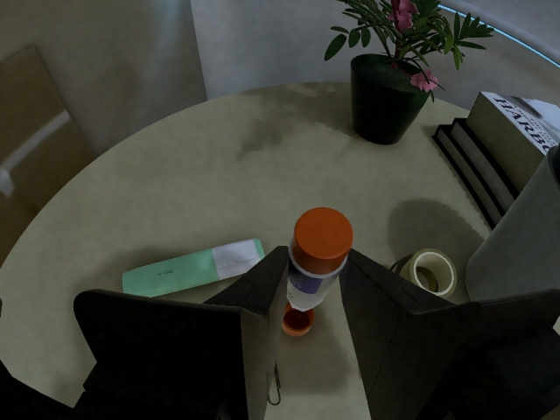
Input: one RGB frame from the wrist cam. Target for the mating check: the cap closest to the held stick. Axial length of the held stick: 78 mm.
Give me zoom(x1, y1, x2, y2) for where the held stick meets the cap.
zoom(250, 240, 360, 350)
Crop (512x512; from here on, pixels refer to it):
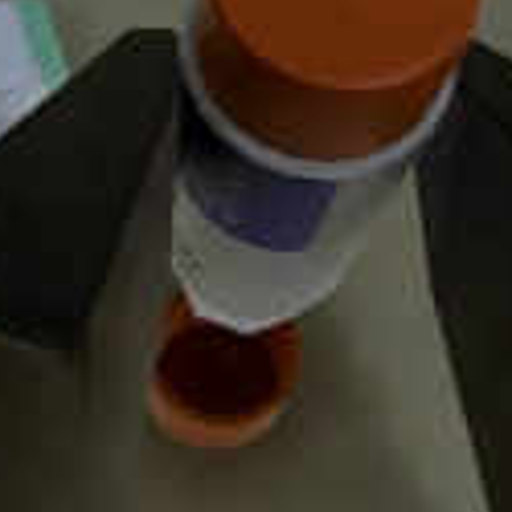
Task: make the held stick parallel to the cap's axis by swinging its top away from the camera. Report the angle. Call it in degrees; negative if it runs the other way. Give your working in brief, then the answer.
If it were straight, the held stick would be seen about 19° from end-on
It's seen about 15° from end-on
Its top leans 19 - 15 = 4° closer to the camera, so its leading end points farther from the camera
Answer: 4
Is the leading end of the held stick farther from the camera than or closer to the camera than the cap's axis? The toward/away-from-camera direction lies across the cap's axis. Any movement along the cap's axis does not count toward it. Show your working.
Leading end at (246, 265), cap at (223, 351)
Gap along the axis ≈ 28.3 mm
Pushed straight in, it lands at (228, 328)
Its miss has a component of 24.1 px farther from the camera
Scale that way ≈ 6.89 px/mm
Offset = 24.1 / 6.89 = 3.5 mm
Answer: Farther
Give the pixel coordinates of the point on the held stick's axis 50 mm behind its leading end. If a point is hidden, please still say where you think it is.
(297, 117)
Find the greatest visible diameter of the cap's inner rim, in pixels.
135 px
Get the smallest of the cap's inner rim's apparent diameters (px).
126 px
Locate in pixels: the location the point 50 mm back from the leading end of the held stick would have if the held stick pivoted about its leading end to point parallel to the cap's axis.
(296, 80)
